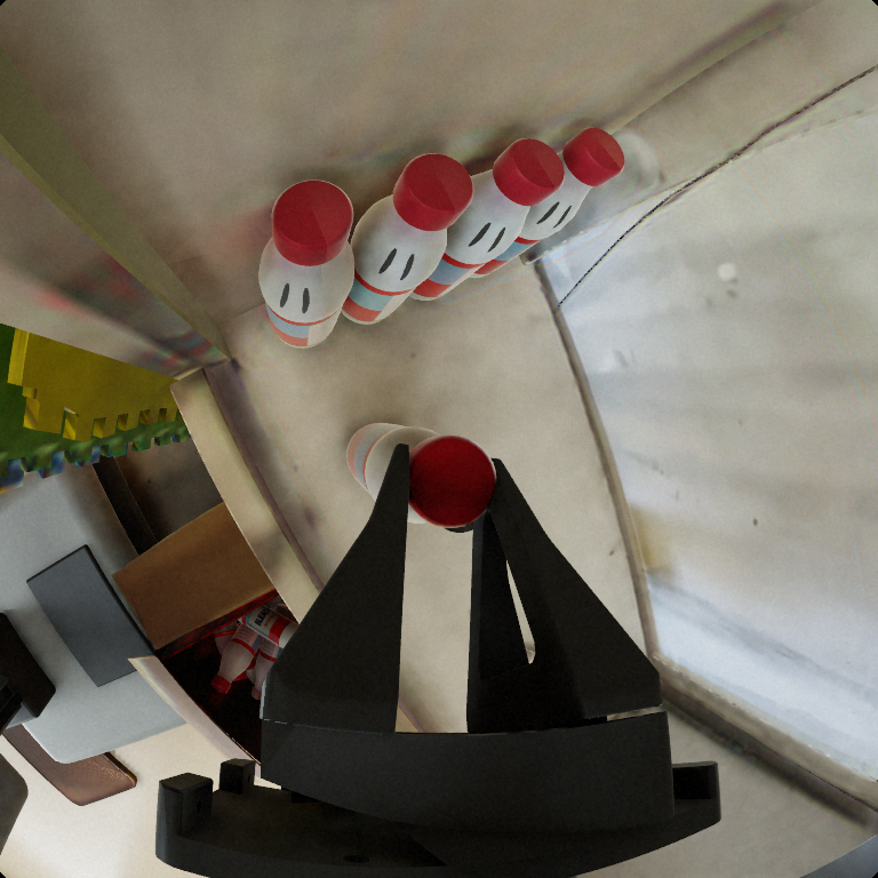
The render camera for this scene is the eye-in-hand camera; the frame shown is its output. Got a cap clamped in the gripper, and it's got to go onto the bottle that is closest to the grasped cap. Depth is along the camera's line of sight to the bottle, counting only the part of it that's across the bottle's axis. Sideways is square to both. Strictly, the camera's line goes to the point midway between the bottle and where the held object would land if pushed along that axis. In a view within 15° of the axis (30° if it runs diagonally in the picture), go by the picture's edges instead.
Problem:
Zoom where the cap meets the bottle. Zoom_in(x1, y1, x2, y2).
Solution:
zoom_in(340, 360, 530, 550)
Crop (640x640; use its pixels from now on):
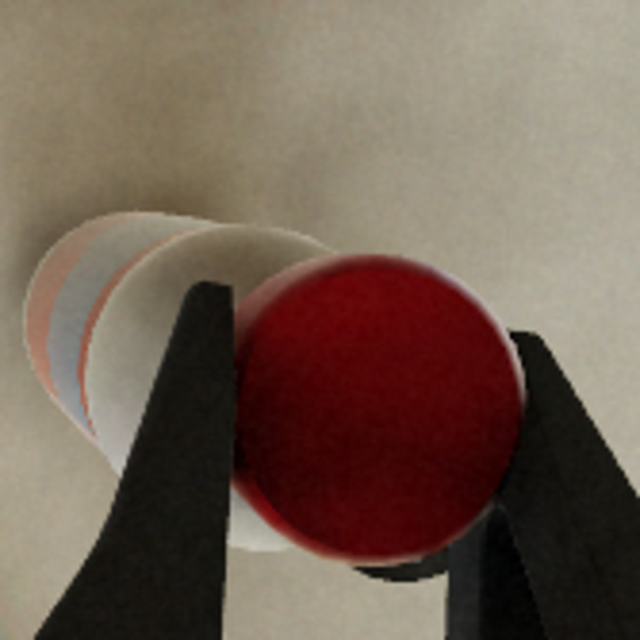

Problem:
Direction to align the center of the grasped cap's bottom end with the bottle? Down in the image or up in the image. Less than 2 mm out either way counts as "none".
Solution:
Down

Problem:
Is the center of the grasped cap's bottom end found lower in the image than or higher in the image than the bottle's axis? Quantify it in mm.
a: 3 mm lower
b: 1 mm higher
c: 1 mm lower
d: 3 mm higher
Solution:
d

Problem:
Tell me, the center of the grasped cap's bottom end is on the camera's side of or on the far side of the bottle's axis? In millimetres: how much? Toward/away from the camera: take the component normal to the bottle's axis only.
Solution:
10 mm to the camera's side

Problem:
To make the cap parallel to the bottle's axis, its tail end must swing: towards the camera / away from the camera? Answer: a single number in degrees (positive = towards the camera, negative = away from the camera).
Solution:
-10

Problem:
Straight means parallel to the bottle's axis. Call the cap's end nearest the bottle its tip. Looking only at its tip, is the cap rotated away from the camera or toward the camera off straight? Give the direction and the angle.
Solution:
Away from the camera, 10°

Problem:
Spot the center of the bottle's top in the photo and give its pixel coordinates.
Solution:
(414, 470)

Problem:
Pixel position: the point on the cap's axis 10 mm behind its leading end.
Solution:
(370, 408)

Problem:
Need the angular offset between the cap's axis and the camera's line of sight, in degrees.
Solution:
11

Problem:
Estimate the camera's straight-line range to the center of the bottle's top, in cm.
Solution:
13.1 cm

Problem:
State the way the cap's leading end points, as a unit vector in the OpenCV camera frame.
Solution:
[-0.17, 0.01, 0.99]

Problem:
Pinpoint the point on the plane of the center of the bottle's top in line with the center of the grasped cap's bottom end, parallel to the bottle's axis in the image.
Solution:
(335, 393)

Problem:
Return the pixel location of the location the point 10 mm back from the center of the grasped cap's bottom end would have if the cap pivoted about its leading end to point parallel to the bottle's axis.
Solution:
(389, 417)
